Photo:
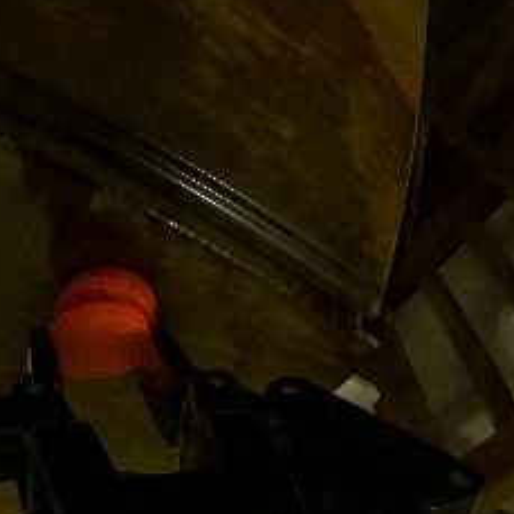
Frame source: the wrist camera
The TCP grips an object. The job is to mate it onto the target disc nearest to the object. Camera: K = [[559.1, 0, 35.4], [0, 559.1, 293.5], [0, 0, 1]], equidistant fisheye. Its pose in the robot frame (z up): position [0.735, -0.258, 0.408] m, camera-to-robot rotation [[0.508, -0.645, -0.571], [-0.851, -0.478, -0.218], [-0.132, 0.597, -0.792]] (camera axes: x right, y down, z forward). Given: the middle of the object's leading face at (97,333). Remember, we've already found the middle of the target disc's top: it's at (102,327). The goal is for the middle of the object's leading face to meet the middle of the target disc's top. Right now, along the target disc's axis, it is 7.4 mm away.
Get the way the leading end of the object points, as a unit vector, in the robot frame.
[0.11, 0.26, -0.96]
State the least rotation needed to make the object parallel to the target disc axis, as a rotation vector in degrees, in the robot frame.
[-15, 6, 0]
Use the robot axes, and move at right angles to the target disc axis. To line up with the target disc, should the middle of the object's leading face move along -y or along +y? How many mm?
-y, 3.3 mm
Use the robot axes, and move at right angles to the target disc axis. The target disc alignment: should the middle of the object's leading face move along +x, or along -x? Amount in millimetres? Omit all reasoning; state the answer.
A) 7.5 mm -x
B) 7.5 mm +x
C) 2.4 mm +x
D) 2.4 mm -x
D
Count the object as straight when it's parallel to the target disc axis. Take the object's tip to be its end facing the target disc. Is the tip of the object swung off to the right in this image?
No.
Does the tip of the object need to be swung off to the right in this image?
Yes.
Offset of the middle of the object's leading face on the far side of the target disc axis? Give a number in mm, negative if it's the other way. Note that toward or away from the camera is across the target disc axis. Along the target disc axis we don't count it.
-3.8
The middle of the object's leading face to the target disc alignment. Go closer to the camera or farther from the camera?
Farther
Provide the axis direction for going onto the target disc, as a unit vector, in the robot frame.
[0.00, 0.00, -1.00]
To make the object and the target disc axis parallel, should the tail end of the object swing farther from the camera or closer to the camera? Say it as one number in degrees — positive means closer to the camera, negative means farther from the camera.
+14
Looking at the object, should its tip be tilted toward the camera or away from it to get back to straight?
away
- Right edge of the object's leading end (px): (148,329)
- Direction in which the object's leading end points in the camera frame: [-0.04, -0.77, 0.64]
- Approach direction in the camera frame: [0.13, -0.60, 0.79]
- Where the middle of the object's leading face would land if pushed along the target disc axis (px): (98,317)
